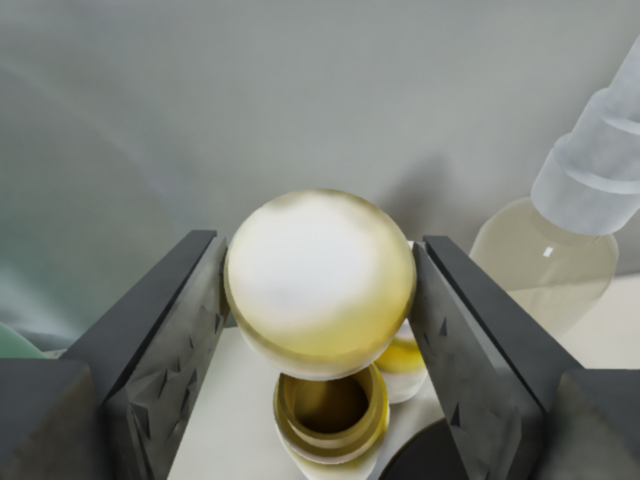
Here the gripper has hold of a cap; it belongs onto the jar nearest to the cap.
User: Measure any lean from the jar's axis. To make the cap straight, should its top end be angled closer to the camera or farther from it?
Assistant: It should be angled farther from the camera.
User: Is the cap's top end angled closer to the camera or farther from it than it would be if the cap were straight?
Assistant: It's angled closer to the camera.
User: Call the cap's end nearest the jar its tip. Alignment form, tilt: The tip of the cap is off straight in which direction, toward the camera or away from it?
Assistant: The tip is off straight by 9° away from the camera.
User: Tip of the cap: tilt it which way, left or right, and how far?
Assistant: 4° to the right
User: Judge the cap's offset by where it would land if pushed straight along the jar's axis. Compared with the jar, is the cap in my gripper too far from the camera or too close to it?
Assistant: It's too far from the camera.
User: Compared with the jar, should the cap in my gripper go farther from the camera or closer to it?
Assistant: It should go closer to the camera.
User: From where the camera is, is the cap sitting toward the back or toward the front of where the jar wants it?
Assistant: back
